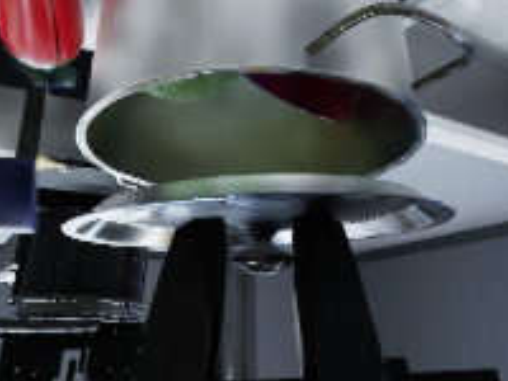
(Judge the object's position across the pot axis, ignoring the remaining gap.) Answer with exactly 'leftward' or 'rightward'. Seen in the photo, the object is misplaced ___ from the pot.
rightward

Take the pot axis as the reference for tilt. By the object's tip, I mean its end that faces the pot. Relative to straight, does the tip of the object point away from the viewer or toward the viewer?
toward
